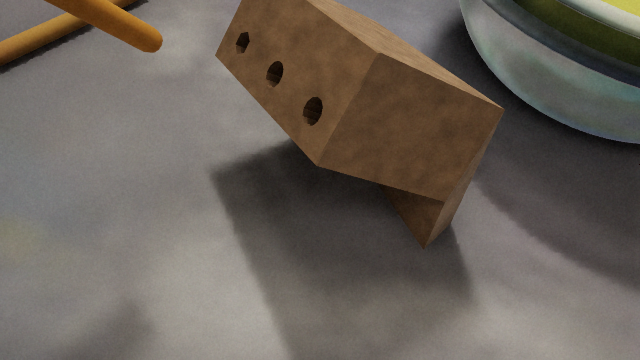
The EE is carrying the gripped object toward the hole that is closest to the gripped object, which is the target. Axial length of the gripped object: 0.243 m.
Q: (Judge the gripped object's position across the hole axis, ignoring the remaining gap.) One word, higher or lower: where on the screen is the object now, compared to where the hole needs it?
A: lower
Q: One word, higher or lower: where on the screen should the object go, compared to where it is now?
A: higher
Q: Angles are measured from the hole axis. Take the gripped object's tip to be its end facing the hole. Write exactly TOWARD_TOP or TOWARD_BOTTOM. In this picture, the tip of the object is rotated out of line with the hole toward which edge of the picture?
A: TOWARD_BOTTOM
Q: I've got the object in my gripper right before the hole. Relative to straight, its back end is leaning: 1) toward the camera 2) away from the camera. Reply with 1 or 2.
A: 1
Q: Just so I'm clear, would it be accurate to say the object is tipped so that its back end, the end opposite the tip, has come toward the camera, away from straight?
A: Yes
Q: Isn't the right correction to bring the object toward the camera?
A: Yes
